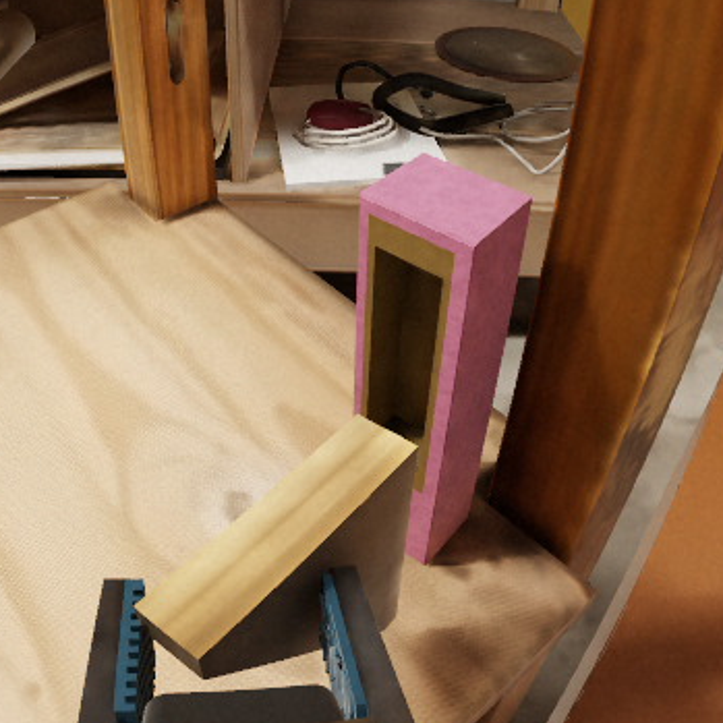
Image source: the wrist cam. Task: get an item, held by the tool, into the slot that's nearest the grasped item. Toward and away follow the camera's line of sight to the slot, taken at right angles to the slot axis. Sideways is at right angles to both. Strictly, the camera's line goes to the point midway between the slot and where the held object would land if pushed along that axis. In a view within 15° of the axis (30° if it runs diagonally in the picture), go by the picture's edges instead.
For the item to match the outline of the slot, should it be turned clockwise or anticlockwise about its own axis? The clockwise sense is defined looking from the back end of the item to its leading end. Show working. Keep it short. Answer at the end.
Across its leading end, its midline runs from [352, 512] to [405, 543]
Matched to the slot, that would run from [352, 511] to [405, 544]
So it's rolled about 2° anticlockwise
=> clockwise

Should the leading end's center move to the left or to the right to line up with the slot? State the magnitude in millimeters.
28.5 mm left

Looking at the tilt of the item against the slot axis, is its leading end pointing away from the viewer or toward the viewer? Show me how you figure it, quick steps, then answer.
Leading end at [378, 528]
50 mm back along its center line: [260, 647]
If it were straight, that would be at [256, 649]
The difference has a component of 4.1 px toward the viewer
At about 1.05 px/mm, that's 4.1 / 1.05 = 3.9 mm
Its back end leans asin(3.9 / 50) = 4° that way, so its leading end points away from the viewer
=> away

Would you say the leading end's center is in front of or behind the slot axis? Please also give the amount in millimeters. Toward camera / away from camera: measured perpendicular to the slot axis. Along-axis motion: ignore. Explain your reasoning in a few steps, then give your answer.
Leading end at [378, 528], slot at [399, 371]
Gap along the axis ≈ 38.3 mm
Pushed straight in, it lands at [454, 447]
Its miss has a component of 14.5 px away from the viewer
Scale that way ≈ 1.93 px/mm
Offset = 14.5 / 1.93 = 7.5 mm
=> 7.5 mm behind
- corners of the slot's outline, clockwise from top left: [375, 245], [443, 279], [418, 474], [365, 441]
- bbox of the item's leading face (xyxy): [349, 413, 418, 616]
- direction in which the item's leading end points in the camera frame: [0.59, -0.40, 0.70]
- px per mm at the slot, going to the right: 3.3
